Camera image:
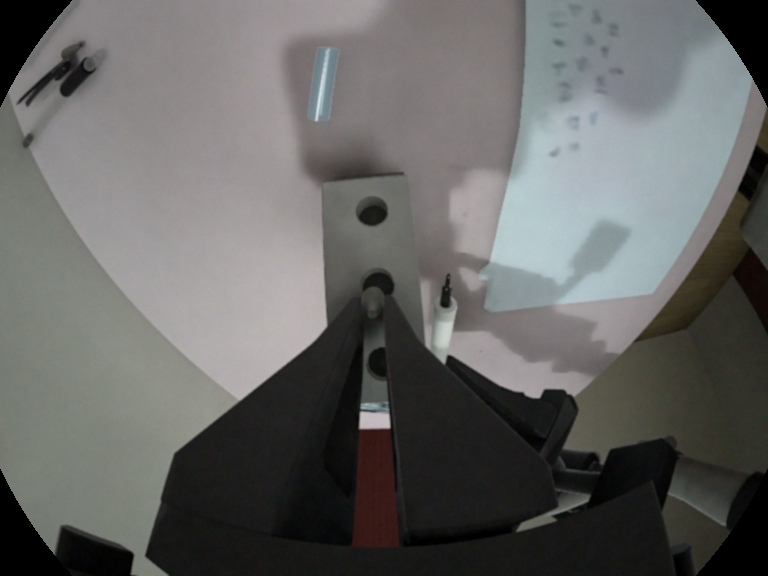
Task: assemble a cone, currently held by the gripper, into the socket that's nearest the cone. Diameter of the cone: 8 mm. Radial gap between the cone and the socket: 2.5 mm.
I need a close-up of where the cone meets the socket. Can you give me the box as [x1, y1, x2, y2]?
[310, 230, 420, 340]
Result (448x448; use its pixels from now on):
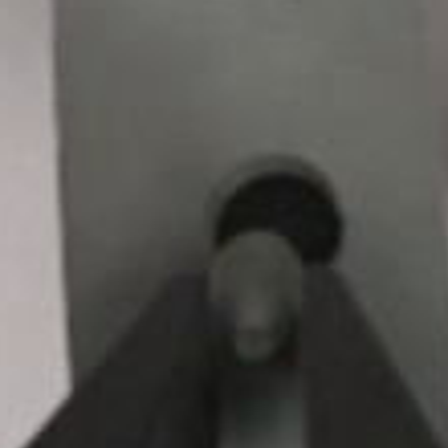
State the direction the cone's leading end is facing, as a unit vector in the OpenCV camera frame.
[-0.01, -0.30, 0.95]
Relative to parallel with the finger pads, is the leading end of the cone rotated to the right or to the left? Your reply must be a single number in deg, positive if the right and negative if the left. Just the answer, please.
-1.0
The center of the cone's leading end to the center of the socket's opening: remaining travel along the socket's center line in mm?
Can't tell exactly when looking along the axis: roughly 0 to 9 mm. A side view would help.
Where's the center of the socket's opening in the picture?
[274, 222]
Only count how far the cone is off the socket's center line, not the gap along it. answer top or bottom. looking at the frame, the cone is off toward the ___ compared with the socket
bottom
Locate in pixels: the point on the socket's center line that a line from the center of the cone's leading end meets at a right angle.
[273, 220]
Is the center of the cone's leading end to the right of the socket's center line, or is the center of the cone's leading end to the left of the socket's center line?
left
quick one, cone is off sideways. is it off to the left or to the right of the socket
to the left
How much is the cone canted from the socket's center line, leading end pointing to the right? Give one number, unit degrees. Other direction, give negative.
-1.9
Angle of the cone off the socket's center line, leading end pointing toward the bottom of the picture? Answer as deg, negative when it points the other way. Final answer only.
-24.7
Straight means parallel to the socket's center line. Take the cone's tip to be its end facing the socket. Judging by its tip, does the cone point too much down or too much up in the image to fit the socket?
up
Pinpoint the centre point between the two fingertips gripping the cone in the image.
[258, 325]
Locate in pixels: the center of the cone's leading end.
[257, 273]
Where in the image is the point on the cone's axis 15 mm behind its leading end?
[252, 336]
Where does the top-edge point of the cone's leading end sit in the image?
[257, 230]
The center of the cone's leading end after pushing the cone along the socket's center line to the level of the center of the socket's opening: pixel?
[259, 274]
